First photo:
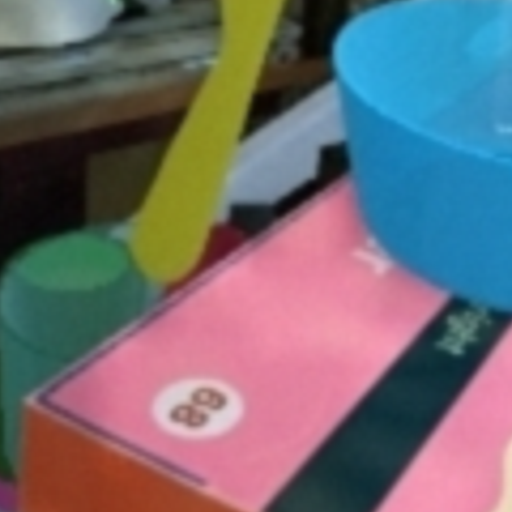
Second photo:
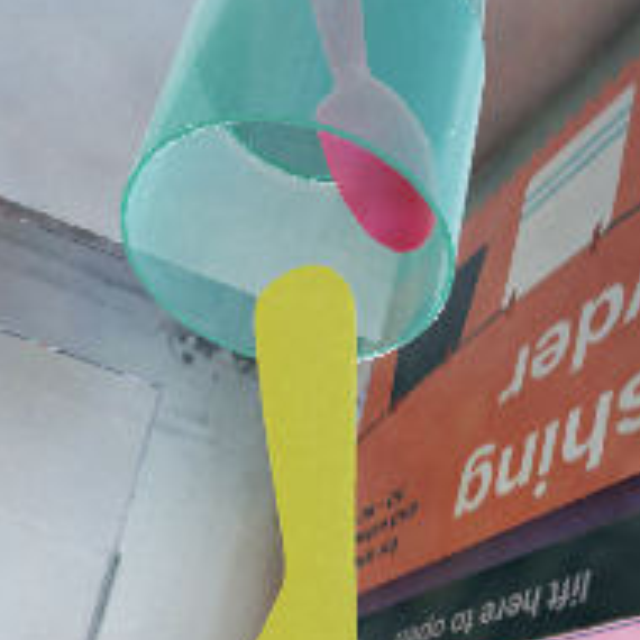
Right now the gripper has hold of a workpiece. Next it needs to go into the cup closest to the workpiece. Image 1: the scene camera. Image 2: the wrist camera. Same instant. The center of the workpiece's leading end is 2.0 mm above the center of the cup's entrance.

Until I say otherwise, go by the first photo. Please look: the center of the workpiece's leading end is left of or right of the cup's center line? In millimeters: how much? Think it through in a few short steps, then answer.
Leading end at x=157, y=282, cup at x=134, y=287
Gap along the axis ≈ 2.0 mm
Pushed straight in, it lands at x=157, y=287
Its miss has a component of 23.1 px right
Scale that way ≈ 3.04 px/mm
Offset = 23.1 / 3.04 = 7.6 mm
Final answer: 7.6 mm right
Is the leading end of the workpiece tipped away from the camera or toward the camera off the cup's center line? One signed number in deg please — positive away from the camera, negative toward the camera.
-6
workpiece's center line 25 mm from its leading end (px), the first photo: x=180, y=219
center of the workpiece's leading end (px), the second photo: x=309, y=267
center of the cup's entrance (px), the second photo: x=281, y=260
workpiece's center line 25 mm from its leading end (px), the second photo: x=311, y=340
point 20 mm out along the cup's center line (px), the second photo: x=264, y=326
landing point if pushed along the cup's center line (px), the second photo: x=310, y=260
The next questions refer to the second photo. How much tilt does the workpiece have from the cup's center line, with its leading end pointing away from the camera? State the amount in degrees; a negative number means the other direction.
11
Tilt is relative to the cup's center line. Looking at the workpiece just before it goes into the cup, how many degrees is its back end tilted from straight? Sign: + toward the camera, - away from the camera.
+11°
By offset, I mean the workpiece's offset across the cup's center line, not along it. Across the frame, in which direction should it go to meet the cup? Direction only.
left
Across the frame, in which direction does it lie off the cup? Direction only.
right
